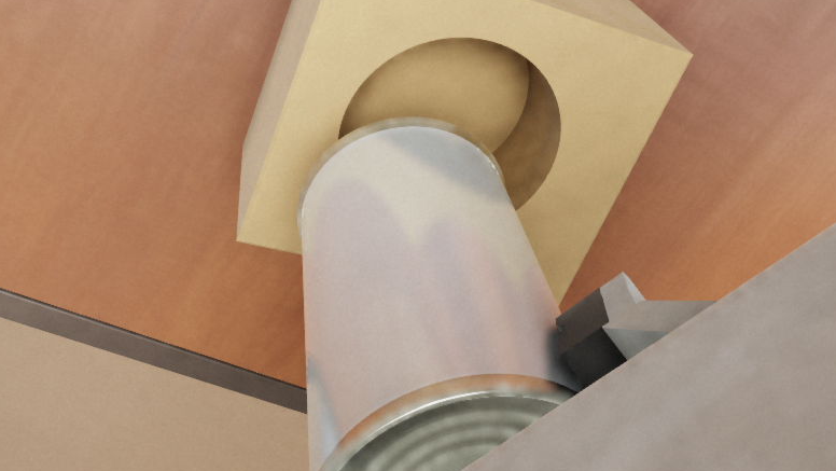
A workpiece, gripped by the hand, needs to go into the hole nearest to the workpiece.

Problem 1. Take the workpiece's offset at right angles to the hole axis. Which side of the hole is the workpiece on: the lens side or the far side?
the far side

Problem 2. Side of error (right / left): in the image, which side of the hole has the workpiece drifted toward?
Left
